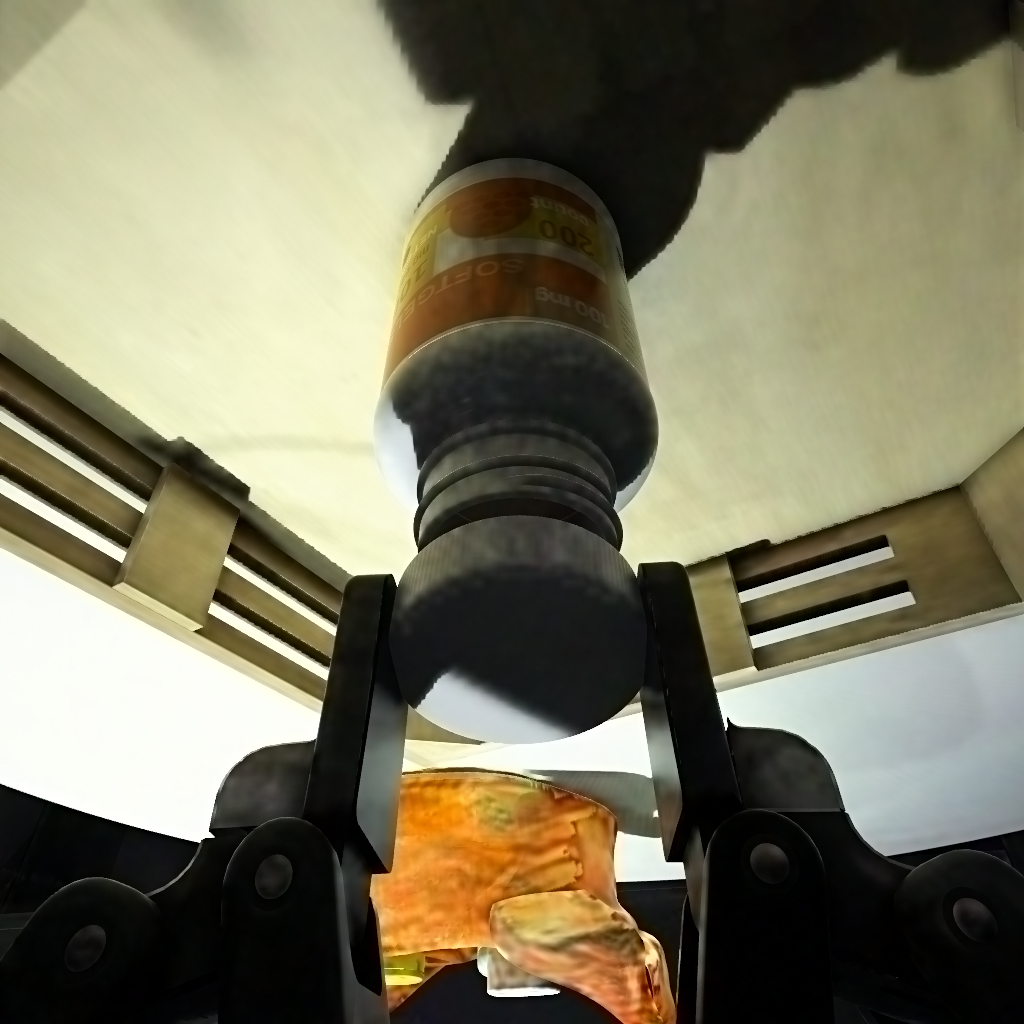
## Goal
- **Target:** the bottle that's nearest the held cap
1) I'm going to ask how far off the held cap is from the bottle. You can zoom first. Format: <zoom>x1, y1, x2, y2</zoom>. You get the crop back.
<zoom>350, 390, 770, 810</zoom>
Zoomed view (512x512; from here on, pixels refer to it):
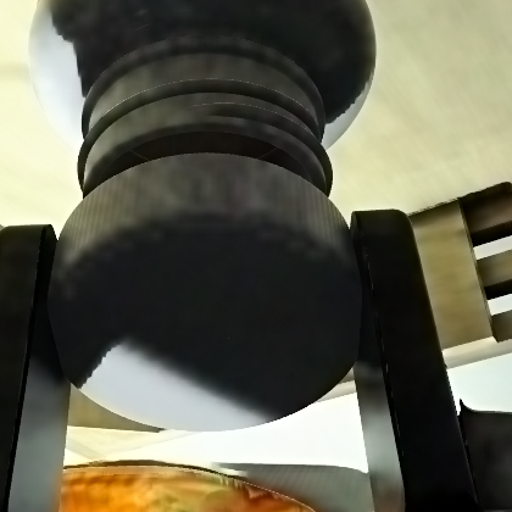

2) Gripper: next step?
Tilt the held cap's back end 13 degrees further from the camera, pivoting on its leading end. Then guide it straight on.

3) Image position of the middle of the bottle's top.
(204, 205)

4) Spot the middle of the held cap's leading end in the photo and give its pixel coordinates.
(205, 273)

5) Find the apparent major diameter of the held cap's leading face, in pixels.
302

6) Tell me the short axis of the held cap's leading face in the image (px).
219

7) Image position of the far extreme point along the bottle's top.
(205, 271)

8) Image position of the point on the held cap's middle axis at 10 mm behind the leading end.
(206, 329)

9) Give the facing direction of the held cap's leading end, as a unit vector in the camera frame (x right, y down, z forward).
[-0.01, -0.59, 0.81]

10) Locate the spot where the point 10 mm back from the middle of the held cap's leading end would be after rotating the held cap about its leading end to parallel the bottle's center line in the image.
(206, 340)

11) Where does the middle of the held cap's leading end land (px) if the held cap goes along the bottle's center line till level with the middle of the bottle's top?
(204, 204)
